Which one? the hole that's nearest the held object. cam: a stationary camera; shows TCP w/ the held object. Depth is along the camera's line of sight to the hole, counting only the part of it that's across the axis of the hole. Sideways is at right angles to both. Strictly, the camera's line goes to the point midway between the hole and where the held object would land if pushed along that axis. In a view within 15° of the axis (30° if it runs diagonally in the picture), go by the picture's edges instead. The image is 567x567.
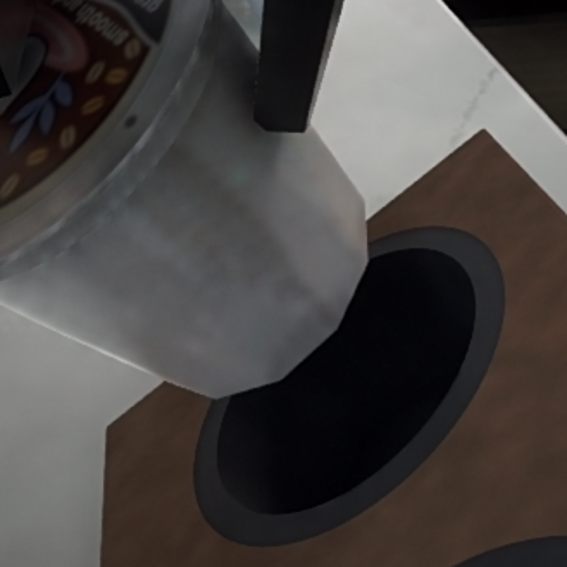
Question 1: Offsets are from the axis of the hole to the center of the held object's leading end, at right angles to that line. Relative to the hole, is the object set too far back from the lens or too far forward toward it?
Too far back from the lens, 4.2 mm.
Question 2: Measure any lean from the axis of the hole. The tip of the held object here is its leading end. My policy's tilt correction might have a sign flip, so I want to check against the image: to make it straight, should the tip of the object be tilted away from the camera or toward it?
The tip should be tilted toward the camera.
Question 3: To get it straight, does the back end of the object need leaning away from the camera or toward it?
Away from the camera
